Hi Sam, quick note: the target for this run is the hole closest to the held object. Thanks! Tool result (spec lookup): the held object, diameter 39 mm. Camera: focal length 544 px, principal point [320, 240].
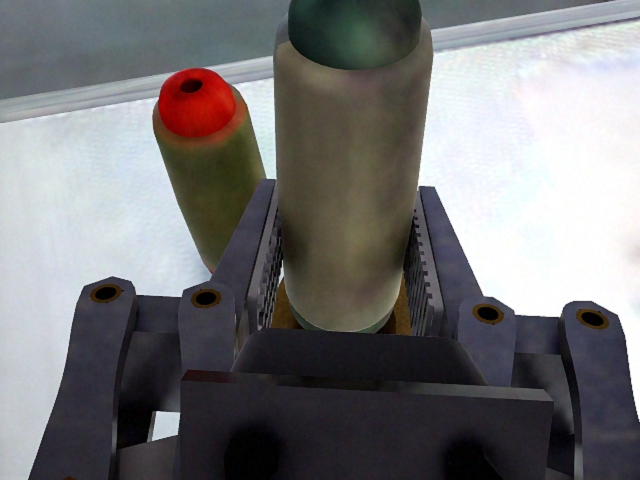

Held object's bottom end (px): [341, 294]
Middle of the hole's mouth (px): [341, 322]
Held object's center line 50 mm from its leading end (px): [345, 201]
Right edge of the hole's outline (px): [396, 324]
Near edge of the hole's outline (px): [340, 376]
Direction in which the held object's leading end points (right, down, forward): [0.01, 0.60, 0.80]
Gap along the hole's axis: 16 mm
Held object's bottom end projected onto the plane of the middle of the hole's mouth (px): [341, 312]
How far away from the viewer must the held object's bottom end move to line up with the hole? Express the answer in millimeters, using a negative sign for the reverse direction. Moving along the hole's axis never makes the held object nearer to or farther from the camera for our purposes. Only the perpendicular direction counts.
-4
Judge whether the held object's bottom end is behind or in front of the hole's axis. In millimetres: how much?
Behind, 4 mm
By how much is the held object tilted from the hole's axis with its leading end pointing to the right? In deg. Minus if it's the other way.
-1
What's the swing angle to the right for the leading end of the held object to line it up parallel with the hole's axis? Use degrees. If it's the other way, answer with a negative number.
1
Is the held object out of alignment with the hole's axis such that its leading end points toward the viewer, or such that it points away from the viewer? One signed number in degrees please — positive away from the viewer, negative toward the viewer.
-6
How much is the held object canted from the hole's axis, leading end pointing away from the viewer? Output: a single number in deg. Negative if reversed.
-6
